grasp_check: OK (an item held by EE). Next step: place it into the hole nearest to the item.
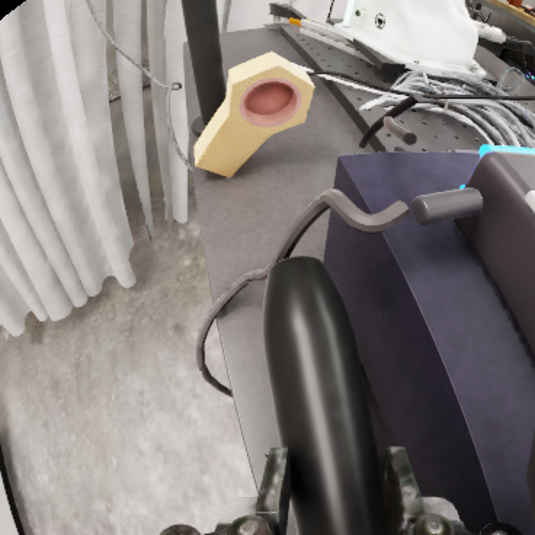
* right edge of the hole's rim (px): (296, 96)
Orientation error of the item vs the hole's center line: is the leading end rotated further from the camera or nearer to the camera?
nearer
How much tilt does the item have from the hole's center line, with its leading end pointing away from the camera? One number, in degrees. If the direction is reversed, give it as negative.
-7
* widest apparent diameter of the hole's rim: 54 px
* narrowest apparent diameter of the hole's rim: 41 px
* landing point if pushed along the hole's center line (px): (252, 107)
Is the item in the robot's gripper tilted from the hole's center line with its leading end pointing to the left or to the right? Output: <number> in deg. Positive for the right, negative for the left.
4
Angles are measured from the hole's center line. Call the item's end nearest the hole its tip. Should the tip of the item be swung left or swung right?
It should be swung left.
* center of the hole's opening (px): (270, 103)
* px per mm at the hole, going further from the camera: 1.1
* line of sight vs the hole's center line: 29°
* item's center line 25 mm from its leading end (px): (304, 317)
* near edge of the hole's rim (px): (264, 82)
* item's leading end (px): (295, 267)
